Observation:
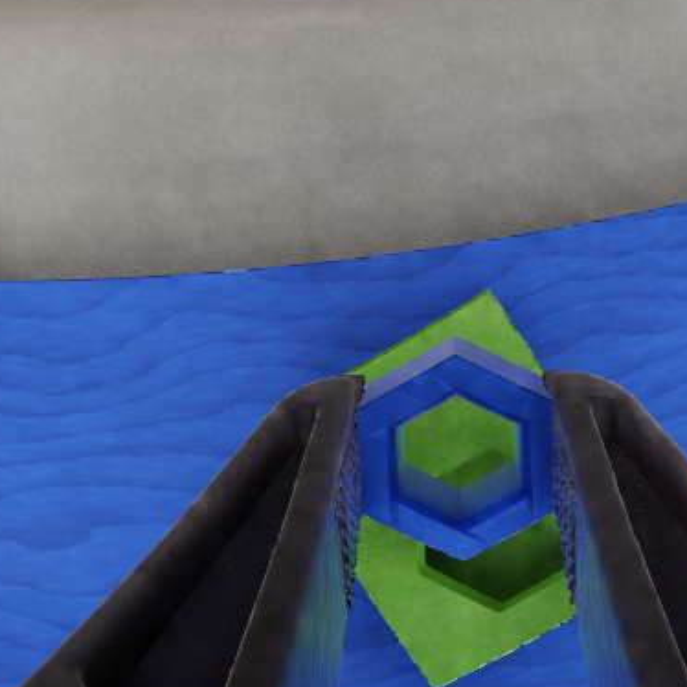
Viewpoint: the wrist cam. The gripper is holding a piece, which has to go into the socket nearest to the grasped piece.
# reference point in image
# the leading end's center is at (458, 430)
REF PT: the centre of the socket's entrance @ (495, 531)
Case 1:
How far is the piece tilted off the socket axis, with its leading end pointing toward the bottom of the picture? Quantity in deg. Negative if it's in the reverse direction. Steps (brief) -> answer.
Leading end at (458, 430)
10 mm back along its center line: (459, 456)
If it were straight, that would be at (447, 434)
The difference has a component of 22.2 px toward the bottom of the picture
At about 9.35 px/mm, that's 22.2 / 9.35 = 2.4 mm
Its back end leans asin(2.4 / 10) = 14° that way, so its leading end points toward the top of the picture
Answer: -14
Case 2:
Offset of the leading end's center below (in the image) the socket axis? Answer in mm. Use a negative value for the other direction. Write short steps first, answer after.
Leading end at (458, 430), socket at (495, 531)
Gap along the axis ≈ 28.5 mm
Pushed straight in, it lands at (481, 424)
Its miss has a component of 107.4 px toward the top of the picture
Scale that way ≈ 6.69 px/mm
Offset = 107.4 / 6.69 = 16.1 mm
Answer: -16.1
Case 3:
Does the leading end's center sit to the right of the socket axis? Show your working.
Leading end at (458, 430), socket at (495, 531)
Gap along the axis ≈ 28.5 mm
Pushed straight in, it lands at (481, 424)
Its miss has a component of 13.6 px to the left
Scale that way ≈ 7.24 px/mm
Offset = 13.6 / 7.24 = 1.9 mm
Answer: No
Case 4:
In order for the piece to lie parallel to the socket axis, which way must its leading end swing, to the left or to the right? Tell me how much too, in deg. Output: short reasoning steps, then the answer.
Leading end at (458, 430)
10 mm back along its center line: (459, 456)
If it were straight, that would be at (447, 434)
The difference has a component of 11.2 px to the right
At about 9.98 px/mm, that's 11.2 / 9.98 = 1.1 mm
Its back end leans asin(1.1 / 10) = 6° that way, so its leading end points to the left
Answer: 6 deg right
